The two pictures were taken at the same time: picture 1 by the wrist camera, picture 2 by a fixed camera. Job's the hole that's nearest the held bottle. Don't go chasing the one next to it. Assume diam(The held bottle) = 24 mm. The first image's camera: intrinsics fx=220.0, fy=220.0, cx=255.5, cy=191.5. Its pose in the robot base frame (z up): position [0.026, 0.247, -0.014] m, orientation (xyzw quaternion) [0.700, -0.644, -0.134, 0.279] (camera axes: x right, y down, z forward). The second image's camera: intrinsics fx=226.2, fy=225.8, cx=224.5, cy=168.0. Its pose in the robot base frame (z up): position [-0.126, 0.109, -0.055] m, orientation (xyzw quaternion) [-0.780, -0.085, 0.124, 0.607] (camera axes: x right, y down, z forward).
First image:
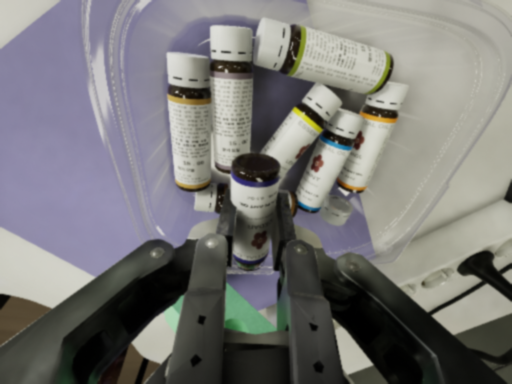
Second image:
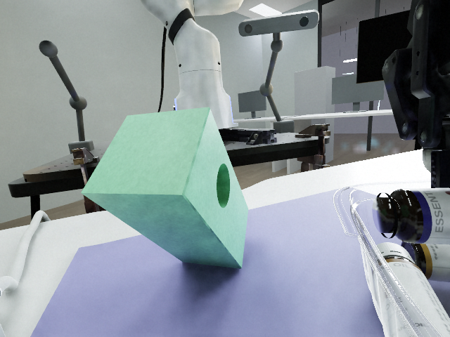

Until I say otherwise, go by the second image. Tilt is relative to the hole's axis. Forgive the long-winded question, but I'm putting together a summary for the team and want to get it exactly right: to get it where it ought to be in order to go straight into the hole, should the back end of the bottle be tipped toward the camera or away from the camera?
Toward
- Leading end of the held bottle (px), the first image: x=248, y=259
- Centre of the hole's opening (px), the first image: x=233, y=334
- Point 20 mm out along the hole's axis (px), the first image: x=235, y=322
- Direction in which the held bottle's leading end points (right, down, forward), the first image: [-0.07, 0.83, 0.56]
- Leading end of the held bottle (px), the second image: x=379, y=214
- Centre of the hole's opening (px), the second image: x=223, y=185
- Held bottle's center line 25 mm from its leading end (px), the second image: x=444, y=215
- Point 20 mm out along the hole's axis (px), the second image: x=259, y=185
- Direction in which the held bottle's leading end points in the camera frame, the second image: [-0.97, 0.03, 0.23]
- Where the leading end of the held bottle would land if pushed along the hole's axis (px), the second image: x=223, y=209
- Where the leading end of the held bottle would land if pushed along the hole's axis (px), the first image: x=238, y=318
